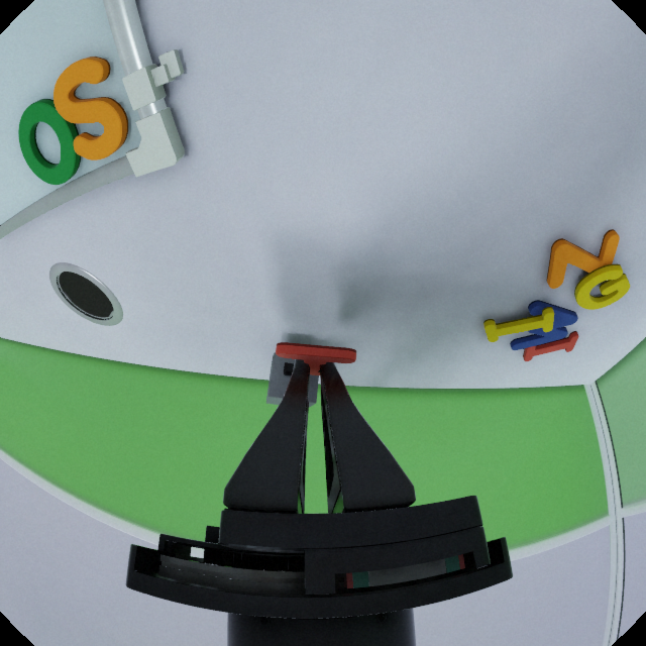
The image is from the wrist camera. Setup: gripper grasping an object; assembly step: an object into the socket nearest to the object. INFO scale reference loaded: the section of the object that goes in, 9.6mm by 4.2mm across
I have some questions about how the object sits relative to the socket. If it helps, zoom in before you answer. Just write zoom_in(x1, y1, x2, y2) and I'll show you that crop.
zoom_in(250, 320, 360, 430)
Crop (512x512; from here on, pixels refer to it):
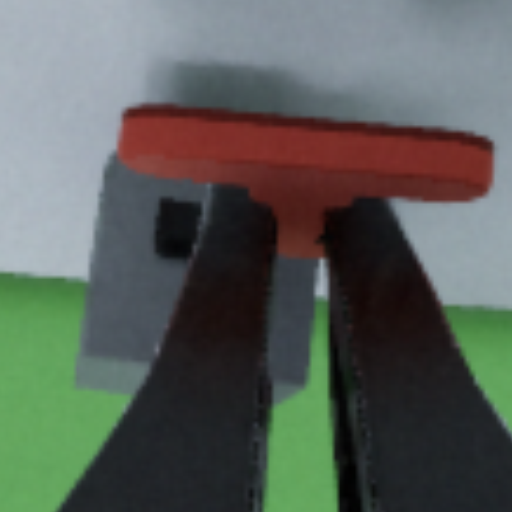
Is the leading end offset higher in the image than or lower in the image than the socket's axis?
lower
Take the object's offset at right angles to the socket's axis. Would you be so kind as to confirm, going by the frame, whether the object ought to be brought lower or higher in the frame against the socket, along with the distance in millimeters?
Higher, 4 mm
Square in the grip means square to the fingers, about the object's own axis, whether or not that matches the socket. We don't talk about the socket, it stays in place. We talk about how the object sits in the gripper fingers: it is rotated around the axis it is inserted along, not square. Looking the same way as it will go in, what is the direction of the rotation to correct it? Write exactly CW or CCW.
CCW
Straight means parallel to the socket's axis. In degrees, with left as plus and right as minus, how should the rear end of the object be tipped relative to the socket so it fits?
-11°
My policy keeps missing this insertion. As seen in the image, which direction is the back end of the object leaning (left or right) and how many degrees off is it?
Left, 11 degrees
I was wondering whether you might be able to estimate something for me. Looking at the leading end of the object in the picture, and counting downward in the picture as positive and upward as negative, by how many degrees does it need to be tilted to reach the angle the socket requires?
+2°
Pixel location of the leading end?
[298, 240]
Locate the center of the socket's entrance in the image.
[207, 234]
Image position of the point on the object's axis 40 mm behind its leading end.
[301, 153]
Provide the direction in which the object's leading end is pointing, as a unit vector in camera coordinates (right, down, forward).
[-0.03, 0.34, 0.94]
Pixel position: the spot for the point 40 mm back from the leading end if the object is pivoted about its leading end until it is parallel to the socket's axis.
[389, 137]
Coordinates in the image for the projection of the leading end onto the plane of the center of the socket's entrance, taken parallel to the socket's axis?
[268, 272]
